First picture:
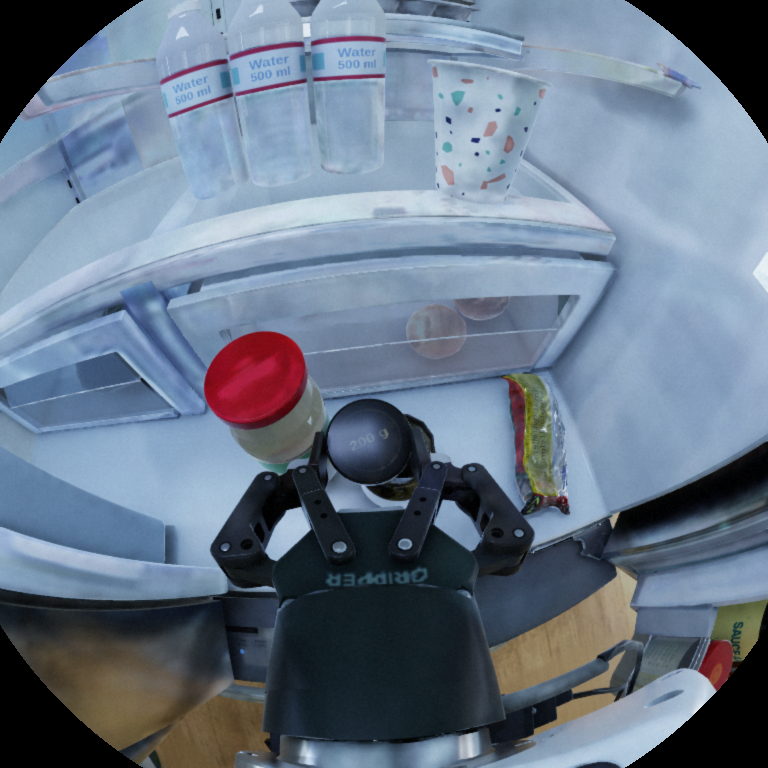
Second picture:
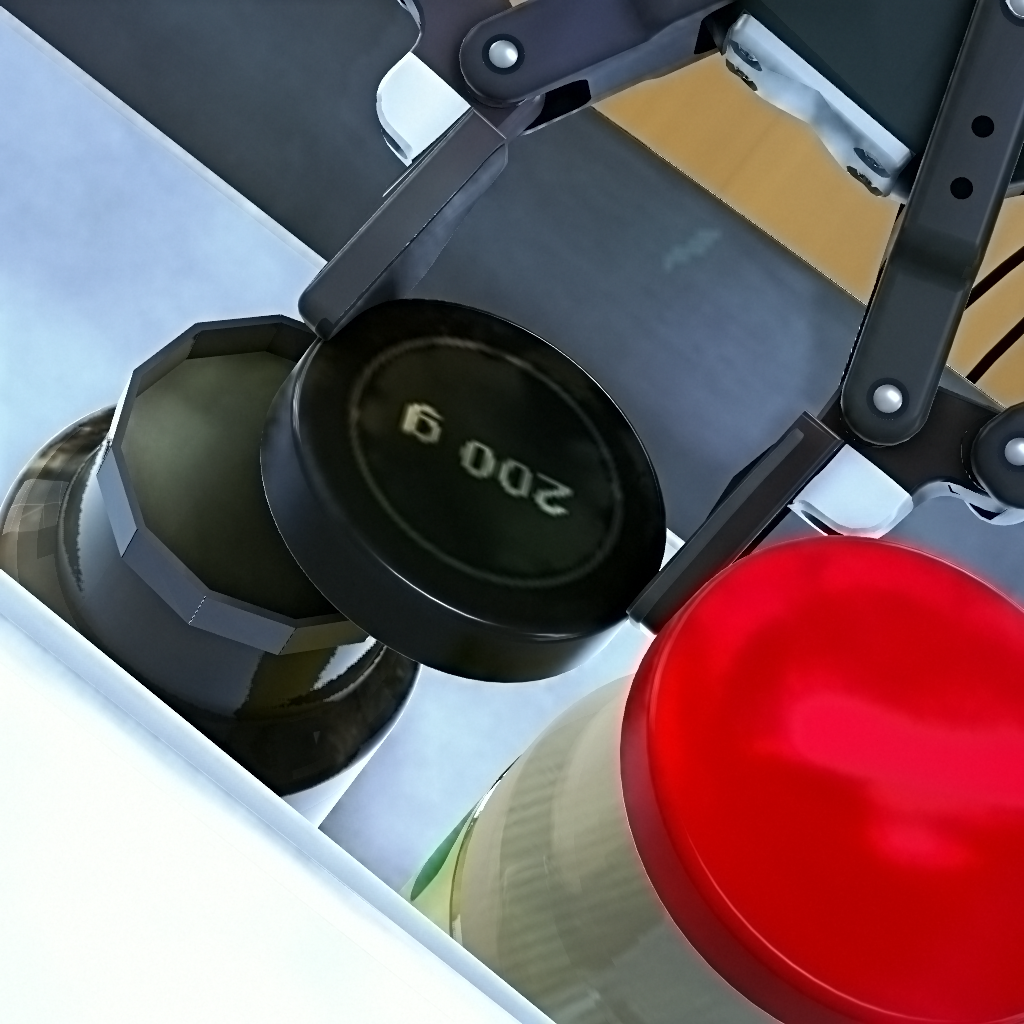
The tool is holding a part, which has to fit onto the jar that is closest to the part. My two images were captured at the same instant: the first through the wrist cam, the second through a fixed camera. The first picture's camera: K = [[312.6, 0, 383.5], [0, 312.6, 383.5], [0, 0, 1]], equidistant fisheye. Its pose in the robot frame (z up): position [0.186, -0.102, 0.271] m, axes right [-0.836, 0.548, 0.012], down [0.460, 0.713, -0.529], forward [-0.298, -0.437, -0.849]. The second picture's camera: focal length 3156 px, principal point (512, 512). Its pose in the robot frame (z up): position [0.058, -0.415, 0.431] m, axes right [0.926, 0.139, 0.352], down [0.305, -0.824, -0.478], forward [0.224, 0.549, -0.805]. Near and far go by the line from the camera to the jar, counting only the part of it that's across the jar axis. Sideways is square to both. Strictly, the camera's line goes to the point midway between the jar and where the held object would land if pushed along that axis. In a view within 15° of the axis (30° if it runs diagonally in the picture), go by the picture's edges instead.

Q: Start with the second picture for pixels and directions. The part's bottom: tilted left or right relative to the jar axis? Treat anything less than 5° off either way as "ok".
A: ok
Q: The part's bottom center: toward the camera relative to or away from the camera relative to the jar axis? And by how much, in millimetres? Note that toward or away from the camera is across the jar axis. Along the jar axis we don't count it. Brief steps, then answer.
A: The second picture: bottom at (450, 508), jar at (288, 467)
The first picture: bottom at (369, 443), jar at (400, 444)
Let g be the gap along the axis, d the offset away from the second picture's camera, and s the offset to the right in the second picture
s ≈ 22.6 mm
In the second picture it looks 6.8 mm out along the axis: 0.57 g + 0.82 d - 0.04 s = 6.8
In the first picture it looks -2.5 mm out along the axis: 0.36 g - 0.84 d - 0.4 s = -2.5
Solving: g = 15.3 mm, d = -1.2 mm
Answer: 1.2 mm toward
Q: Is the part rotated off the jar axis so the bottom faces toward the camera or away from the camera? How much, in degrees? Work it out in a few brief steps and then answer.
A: If it were straight, the part would be seen about 36° from end-on
It's seen about 46° from end-on
Its back end leans 46 - 36 = 10° away from the camera, so its bottom points toward the camera
Answer: 10° toward
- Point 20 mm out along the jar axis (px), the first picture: (401, 434)
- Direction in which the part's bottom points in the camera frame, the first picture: [-0.02, 0.37, 0.93]
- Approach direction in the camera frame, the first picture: [-0.01, 0.53, 0.85]
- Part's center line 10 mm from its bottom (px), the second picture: (481, 467)
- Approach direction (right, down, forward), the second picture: [-0.35, 0.48, 0.81]
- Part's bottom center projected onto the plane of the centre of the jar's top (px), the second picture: (415, 557)
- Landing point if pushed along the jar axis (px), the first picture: (370, 450)
